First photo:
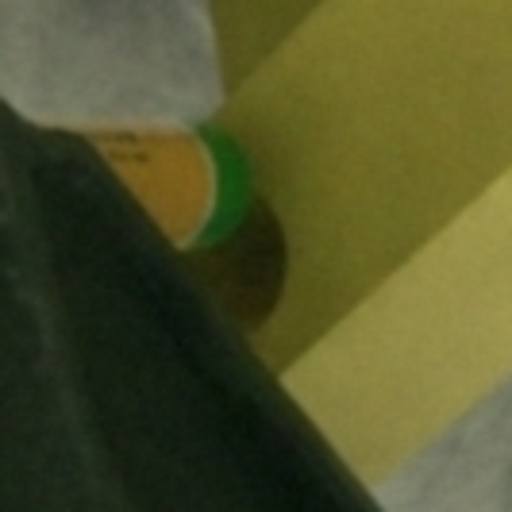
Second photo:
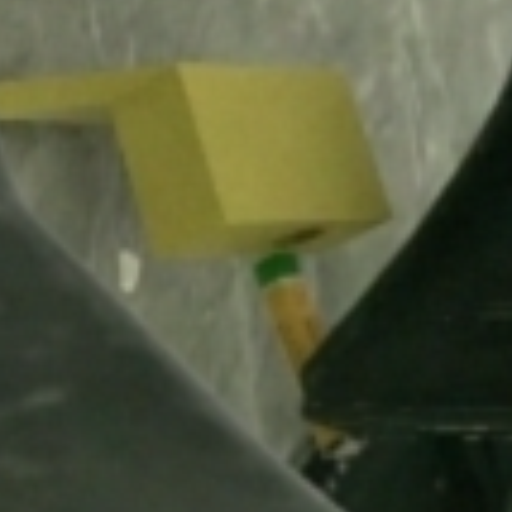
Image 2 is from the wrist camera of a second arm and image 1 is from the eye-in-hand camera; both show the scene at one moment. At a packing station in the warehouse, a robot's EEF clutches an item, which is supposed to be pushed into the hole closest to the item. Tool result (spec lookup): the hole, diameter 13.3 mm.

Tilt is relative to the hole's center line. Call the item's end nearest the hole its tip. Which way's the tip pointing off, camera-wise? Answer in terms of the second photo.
Away from the camera.
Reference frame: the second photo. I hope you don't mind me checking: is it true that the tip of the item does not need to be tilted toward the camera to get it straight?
No
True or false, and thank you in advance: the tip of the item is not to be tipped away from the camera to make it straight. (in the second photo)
True
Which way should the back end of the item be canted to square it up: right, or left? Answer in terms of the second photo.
It should be canted left.
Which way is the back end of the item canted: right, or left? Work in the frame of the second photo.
It's canted right.
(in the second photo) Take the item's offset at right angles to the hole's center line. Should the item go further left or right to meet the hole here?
right
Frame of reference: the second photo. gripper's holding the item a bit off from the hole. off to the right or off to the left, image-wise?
to the left
